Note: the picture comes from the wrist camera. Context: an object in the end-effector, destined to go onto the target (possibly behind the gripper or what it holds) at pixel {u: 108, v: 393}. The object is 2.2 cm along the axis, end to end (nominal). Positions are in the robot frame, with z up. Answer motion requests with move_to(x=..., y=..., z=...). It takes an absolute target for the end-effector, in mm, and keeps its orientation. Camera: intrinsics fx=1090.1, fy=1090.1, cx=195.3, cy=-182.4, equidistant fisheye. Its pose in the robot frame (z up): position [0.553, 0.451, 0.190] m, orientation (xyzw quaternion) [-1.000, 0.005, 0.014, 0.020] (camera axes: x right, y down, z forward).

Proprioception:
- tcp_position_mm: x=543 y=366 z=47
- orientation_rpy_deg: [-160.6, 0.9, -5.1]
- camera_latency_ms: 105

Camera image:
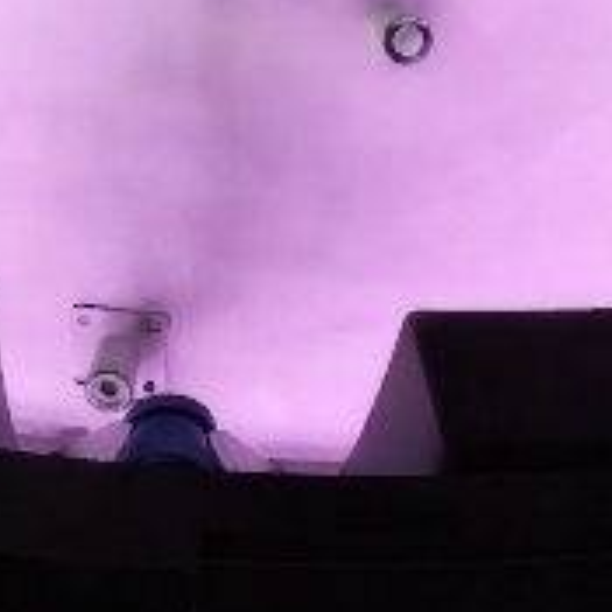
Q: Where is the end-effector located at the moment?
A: x=543 y=366 z=47
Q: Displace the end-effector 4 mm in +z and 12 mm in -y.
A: move_to(x=543, y=354, z=51)
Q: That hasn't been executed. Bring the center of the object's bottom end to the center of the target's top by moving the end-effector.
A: move_to(x=532, y=363, z=30)
